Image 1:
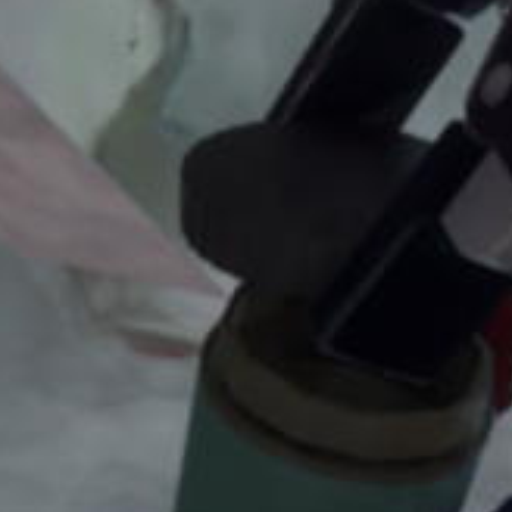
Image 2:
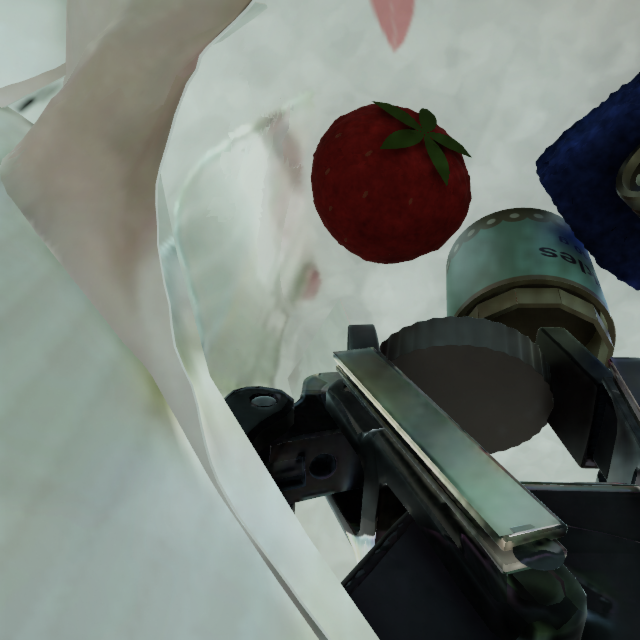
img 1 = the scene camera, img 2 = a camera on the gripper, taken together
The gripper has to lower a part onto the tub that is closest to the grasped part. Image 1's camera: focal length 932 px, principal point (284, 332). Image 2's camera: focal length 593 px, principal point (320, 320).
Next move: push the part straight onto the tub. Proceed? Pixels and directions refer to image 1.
Not yet. Tilt the part's back end 7 deg to the right and 3 deg further from the camera, pivoting on its leading end. Shift the part 0.0090 m to the right and 0.0188 m nearer to the camera. Then slide it straight on.
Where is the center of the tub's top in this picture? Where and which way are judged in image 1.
(359, 334)
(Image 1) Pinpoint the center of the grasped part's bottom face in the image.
(327, 226)
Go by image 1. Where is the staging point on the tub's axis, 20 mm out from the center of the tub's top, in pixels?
(391, 216)
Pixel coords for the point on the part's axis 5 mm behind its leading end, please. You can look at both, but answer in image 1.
(330, 198)
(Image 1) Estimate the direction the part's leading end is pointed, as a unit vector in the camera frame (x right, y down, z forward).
[-0.06, 0.84, 0.54]
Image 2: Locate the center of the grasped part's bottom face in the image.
(456, 377)
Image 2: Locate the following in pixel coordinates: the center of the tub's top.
(531, 363)
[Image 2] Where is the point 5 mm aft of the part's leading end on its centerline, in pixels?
(456, 392)
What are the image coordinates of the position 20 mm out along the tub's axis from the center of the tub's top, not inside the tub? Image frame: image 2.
(540, 415)
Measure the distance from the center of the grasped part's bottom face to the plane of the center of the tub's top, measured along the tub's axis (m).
0.0079 m
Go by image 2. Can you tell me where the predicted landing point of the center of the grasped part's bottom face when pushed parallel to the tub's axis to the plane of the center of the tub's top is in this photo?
(456, 358)
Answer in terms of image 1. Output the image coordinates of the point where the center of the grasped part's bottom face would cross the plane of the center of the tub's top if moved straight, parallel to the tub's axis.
(317, 268)
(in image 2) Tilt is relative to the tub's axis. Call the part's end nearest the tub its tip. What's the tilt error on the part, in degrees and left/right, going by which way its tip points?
2° right
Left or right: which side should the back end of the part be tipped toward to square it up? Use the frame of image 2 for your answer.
Right
